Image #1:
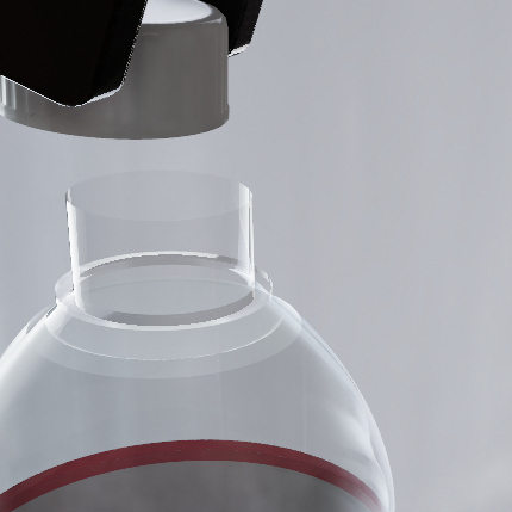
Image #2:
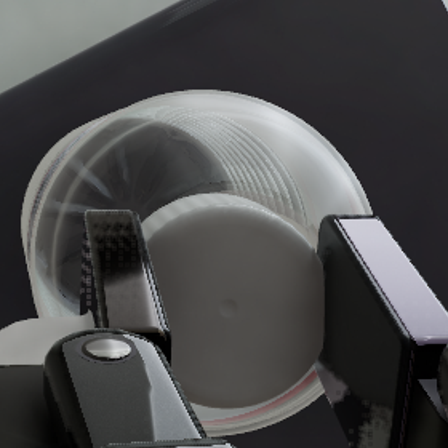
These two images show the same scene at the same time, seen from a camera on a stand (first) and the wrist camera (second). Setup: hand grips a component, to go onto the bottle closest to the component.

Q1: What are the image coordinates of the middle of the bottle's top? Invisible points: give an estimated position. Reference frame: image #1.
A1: (165, 281)
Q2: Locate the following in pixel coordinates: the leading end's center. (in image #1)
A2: (114, 108)
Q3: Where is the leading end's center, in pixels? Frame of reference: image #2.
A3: (212, 292)
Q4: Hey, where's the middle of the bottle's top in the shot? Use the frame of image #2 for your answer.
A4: (237, 281)
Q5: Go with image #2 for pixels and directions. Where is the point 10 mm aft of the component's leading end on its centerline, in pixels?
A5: (224, 304)
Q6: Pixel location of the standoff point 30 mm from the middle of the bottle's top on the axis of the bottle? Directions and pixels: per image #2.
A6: (277, 305)
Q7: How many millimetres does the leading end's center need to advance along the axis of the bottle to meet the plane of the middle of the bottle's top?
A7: 25.8 mm
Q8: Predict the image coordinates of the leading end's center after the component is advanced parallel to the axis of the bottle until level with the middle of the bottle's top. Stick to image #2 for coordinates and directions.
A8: (186, 273)
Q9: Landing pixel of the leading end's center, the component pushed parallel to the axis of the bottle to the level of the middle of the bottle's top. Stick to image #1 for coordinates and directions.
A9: (127, 299)
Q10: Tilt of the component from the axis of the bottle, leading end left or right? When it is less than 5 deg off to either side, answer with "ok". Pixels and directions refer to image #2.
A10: ok
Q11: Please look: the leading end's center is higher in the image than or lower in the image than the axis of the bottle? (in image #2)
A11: Higher
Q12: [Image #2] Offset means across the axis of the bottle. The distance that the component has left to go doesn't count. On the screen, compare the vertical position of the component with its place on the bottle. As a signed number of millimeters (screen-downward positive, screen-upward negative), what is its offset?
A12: -1.3 mm
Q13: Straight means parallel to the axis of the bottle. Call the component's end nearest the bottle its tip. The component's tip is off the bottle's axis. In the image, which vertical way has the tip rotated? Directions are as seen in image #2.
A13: Up
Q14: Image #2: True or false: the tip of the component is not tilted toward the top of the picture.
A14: False
